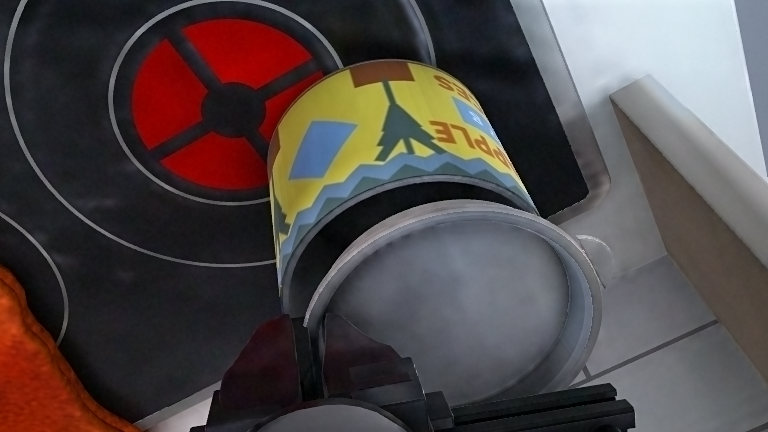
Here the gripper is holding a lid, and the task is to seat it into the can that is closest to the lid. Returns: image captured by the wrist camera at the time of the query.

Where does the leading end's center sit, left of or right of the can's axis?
Right
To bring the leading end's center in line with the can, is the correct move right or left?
Left
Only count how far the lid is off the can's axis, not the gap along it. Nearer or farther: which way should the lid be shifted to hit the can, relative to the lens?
Nearer
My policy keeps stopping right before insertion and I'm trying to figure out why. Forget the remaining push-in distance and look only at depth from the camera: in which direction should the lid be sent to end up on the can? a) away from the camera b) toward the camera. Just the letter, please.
b
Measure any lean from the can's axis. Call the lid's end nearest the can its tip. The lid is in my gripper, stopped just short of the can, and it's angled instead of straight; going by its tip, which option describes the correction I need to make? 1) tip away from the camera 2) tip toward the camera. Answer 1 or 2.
2
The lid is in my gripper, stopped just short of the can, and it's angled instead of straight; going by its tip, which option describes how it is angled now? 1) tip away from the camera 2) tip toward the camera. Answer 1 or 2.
1
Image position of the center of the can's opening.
x=419, y=287
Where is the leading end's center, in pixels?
x=445, y=311
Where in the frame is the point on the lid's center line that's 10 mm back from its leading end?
x=455, y=341
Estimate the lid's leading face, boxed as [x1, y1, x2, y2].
[315, 198, 572, 406]
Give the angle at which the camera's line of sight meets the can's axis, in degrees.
45.7°
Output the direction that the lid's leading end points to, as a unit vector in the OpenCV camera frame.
[-0.14, -0.52, 0.84]
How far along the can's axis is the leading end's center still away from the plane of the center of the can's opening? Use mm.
7 mm
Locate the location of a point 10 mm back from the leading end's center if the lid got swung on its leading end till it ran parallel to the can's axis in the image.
x=457, y=345
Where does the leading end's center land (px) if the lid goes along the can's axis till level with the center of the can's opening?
x=438, y=289
